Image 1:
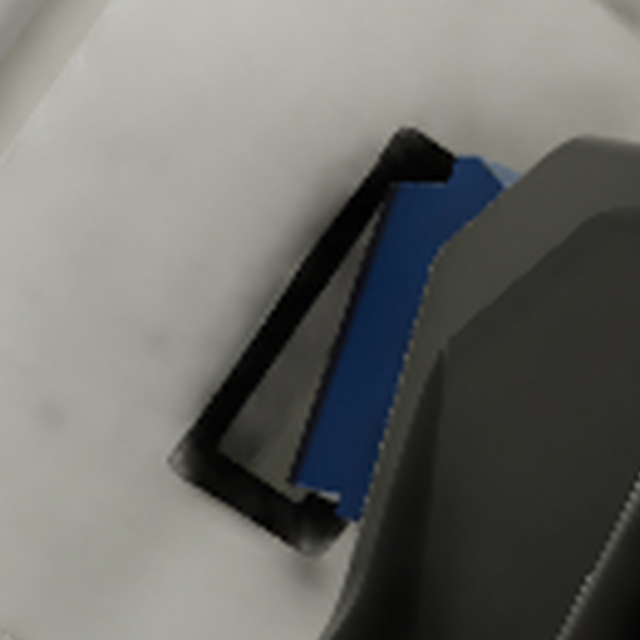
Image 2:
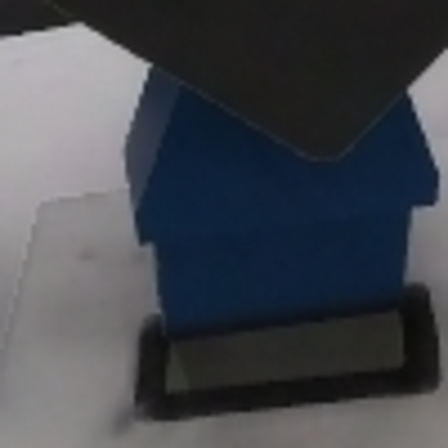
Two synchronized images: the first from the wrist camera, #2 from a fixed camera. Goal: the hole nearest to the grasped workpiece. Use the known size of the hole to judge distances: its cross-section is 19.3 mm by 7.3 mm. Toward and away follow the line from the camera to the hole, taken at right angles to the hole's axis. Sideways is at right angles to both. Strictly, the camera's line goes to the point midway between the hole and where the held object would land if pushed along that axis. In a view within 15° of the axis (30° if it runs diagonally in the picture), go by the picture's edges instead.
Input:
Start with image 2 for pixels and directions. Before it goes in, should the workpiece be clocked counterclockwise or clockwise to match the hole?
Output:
clockwise
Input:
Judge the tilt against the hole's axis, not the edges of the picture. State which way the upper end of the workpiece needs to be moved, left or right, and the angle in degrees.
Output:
Left, 10 degrees
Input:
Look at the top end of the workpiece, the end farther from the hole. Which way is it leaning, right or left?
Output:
Right
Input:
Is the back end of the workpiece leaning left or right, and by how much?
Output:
Right, 10°
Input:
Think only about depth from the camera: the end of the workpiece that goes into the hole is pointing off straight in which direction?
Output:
Toward the camera
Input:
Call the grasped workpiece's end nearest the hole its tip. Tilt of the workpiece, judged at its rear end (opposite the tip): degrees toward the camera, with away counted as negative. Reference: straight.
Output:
-4°
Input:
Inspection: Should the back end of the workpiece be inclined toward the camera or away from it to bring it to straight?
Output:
The back end should be inclined 4° toward the camera.
